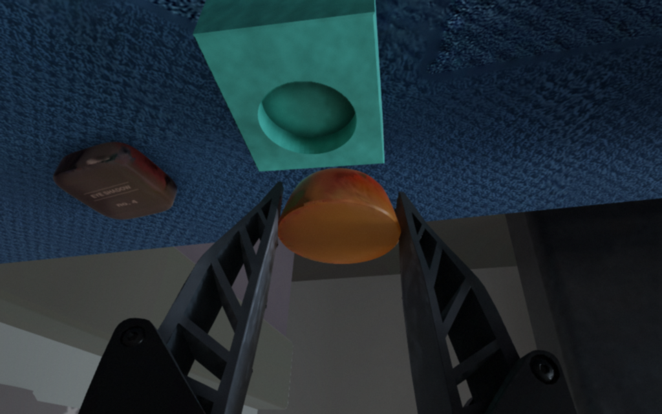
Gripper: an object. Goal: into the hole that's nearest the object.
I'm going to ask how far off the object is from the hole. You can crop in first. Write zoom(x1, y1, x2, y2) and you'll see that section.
zoom(180, 0, 470, 290)
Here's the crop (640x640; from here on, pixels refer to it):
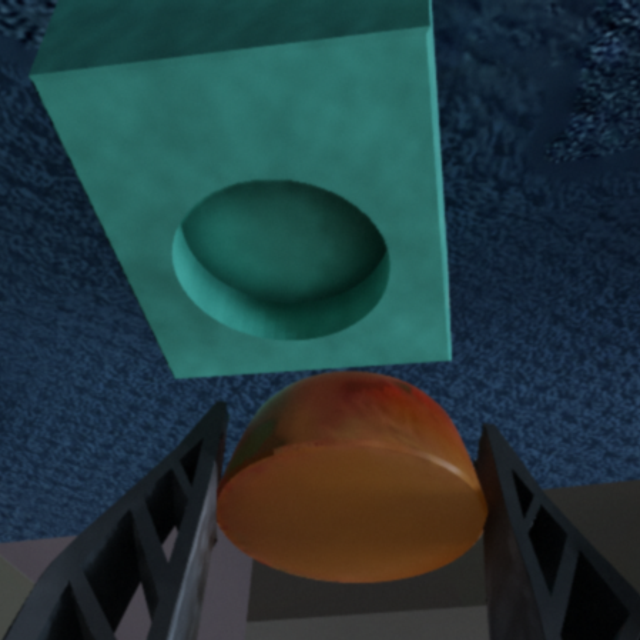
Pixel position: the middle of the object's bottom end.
(352, 431)
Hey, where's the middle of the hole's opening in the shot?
(281, 268)
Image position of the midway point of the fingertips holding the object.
(351, 445)
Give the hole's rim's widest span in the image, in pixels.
219 px
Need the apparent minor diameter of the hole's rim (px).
159 px
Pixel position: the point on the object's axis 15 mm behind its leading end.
(350, 513)
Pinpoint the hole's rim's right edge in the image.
(389, 276)
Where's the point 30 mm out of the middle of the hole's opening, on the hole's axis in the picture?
(267, 404)
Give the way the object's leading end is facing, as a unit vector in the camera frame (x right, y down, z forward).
[0.04, -0.82, 0.57]
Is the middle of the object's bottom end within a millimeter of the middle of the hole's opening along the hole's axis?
No
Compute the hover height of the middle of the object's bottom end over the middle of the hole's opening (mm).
33.4 mm
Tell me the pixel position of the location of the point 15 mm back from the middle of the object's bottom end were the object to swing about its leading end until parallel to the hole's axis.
(349, 514)
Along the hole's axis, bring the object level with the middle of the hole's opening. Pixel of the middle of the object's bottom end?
(358, 277)
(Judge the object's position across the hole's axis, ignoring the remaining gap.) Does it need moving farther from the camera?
No.
